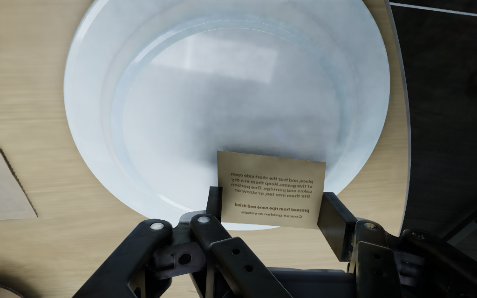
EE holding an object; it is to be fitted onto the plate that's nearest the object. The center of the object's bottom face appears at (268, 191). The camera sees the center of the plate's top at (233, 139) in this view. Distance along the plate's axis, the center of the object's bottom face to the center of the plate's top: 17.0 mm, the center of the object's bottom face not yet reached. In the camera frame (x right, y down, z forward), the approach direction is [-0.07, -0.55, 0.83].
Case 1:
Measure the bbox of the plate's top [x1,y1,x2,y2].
[107, 7, 353, 222]

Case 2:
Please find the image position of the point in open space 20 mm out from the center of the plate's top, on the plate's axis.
(235, 160)

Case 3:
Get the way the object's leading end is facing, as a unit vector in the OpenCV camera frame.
[-0.01, -0.37, 0.93]

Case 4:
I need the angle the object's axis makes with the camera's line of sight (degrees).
31

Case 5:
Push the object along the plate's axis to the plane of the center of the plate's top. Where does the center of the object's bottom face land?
(264, 172)

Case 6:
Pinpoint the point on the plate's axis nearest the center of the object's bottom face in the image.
(235, 156)

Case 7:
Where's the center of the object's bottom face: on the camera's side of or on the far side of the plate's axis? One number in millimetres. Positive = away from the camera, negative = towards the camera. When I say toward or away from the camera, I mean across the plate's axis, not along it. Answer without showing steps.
28

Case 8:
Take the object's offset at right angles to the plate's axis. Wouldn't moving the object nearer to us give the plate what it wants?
Yes

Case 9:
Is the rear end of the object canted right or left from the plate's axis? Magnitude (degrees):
1° left

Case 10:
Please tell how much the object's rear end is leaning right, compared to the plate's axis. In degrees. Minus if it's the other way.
-1

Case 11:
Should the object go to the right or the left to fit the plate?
It should go to the left.

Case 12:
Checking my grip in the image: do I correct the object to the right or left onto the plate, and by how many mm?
Left, 15 mm

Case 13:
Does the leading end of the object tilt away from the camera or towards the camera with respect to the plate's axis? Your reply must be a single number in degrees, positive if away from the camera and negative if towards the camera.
13

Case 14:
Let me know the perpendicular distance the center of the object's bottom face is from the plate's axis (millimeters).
32
